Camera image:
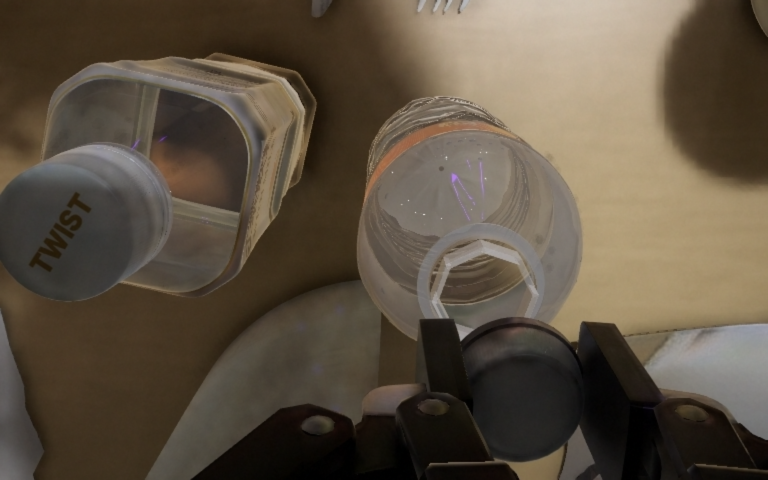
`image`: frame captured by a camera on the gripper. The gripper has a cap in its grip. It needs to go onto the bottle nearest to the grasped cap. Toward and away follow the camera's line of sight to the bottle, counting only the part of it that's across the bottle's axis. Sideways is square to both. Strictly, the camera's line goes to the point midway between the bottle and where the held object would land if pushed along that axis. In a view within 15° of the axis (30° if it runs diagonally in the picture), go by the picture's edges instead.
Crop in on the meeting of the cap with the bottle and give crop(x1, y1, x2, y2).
crop(340, 160, 660, 480)
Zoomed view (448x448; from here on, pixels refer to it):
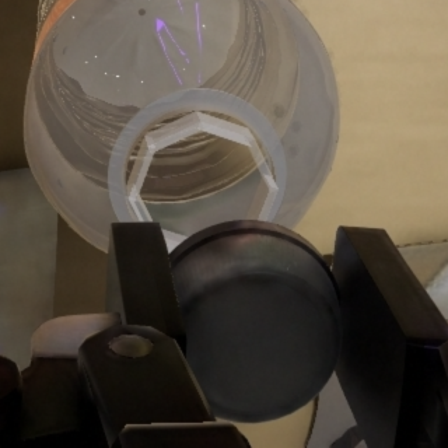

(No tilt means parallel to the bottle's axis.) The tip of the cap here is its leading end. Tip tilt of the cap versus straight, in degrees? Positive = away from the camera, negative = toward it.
-4°

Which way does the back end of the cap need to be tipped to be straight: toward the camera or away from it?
The back end needs to be tipped toward the camera.

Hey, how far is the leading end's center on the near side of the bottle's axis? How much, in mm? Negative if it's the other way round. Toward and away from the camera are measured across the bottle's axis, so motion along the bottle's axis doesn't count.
-14

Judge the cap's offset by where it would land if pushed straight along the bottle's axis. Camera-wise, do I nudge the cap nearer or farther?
nearer
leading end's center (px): (241, 309)
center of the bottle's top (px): (203, 194)
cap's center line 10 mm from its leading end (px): (253, 343)
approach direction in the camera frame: [0.01, -0.24, 0.97]
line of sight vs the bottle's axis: 19°
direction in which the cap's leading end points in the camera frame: [-0.01, -0.31, 0.95]
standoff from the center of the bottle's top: 17 mm
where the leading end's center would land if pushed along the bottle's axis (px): (226, 267)
